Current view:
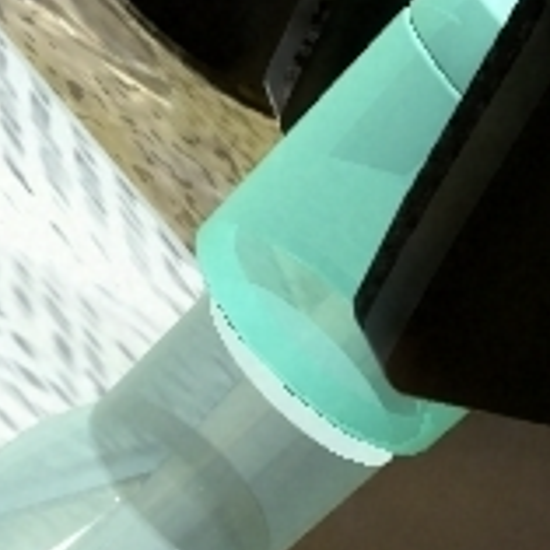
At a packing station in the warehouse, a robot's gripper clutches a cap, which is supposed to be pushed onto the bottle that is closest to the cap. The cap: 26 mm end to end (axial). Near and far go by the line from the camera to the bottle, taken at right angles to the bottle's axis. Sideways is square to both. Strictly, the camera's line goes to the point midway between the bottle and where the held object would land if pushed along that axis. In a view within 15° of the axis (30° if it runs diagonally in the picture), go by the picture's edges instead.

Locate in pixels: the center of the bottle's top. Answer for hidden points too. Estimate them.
(303, 368)
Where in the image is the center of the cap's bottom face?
(313, 336)
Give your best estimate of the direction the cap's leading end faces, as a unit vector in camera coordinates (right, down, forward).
[-0.59, 0.62, 0.52]
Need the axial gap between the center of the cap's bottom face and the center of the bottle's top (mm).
1.5
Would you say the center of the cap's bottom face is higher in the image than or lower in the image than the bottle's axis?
higher
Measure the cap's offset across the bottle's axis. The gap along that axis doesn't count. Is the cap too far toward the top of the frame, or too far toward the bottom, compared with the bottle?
Too far toward the top
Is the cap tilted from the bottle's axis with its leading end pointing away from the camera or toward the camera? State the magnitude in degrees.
0°
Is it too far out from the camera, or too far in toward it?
Too far out from the camera, 2.1 mm.
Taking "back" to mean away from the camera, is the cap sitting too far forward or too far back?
too far back
